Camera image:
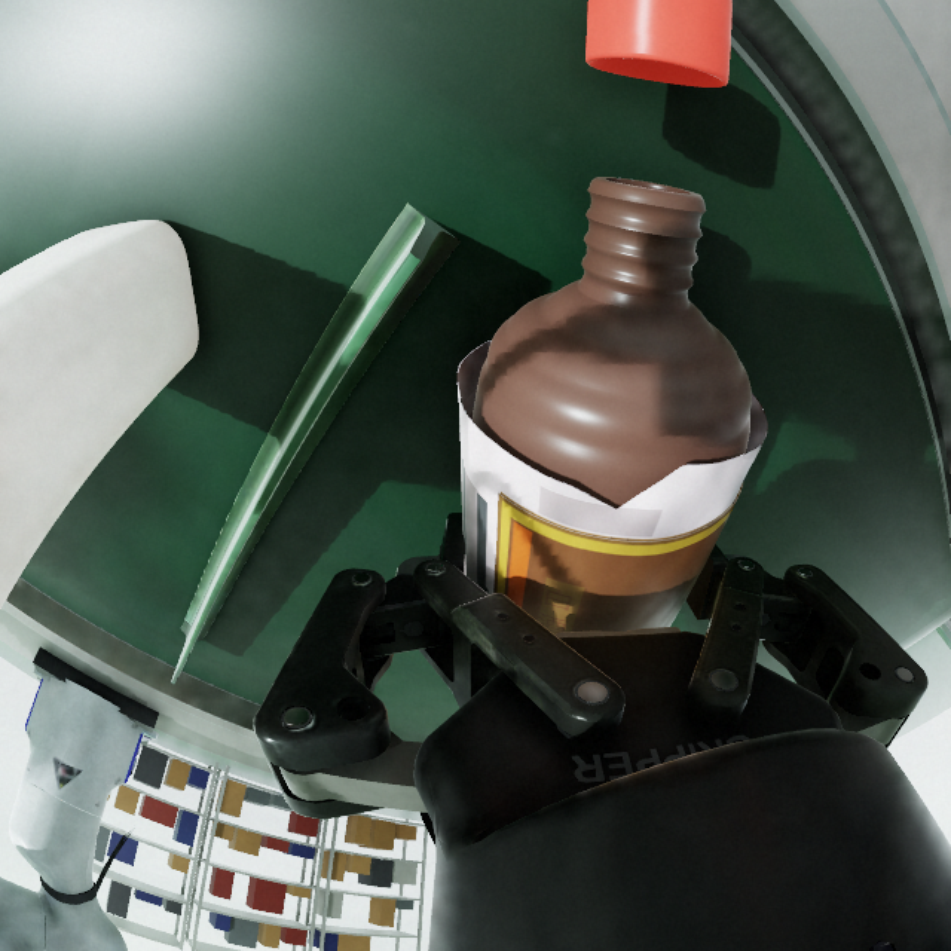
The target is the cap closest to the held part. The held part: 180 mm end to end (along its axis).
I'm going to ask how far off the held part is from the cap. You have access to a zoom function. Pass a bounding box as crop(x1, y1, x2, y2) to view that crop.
crop(381, 20, 951, 590)
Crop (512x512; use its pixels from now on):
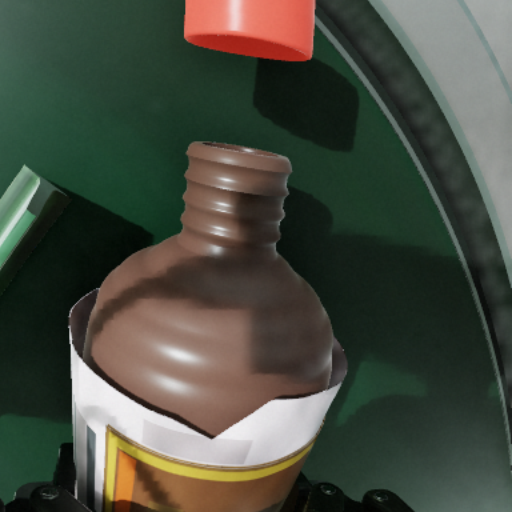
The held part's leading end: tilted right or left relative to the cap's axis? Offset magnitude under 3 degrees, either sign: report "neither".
neither
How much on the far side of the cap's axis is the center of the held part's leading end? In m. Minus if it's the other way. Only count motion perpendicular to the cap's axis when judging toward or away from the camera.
-0.0001
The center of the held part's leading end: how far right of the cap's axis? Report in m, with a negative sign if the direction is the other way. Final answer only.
0.0004
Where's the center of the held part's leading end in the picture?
(240, 148)
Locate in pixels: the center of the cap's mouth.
(248, 47)
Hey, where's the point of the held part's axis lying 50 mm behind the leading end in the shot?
(212, 336)
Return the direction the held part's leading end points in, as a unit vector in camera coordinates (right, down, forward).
[0.00, -0.76, -0.65]
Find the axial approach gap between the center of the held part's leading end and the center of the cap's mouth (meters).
0.0242 m
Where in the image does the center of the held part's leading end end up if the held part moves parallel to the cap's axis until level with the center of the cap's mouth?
(249, 47)
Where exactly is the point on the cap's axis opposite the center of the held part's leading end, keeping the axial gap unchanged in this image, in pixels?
(238, 148)
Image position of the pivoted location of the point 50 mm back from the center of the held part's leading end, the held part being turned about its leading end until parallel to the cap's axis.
(210, 335)
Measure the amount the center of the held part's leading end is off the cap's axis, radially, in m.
0.0004 m
